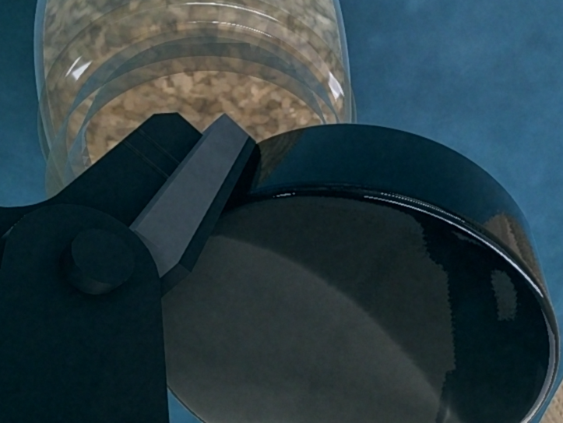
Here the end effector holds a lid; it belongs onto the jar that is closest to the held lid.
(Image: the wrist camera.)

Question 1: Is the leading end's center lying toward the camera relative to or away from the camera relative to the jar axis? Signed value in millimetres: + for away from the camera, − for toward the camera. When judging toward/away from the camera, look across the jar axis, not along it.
7.3
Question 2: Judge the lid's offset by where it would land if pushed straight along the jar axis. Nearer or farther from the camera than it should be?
farther
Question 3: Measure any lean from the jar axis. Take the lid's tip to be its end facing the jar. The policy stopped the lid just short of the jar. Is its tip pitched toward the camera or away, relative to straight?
Its tip is pitched away from the camera.
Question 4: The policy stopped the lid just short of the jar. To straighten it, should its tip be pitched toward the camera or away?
Its tip should be pitched toward the camera.
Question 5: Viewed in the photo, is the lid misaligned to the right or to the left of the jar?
Right
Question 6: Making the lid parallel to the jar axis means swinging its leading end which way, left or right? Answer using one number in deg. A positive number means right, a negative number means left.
-22.2
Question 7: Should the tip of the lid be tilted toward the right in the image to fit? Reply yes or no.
no
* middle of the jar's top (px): (214, 189)
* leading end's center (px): (361, 275)
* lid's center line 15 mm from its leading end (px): (348, 342)
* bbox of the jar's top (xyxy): [43, 55, 352, 294]
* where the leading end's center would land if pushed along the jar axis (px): (332, 191)
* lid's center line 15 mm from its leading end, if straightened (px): (384, 340)
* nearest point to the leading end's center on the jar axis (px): (215, 282)
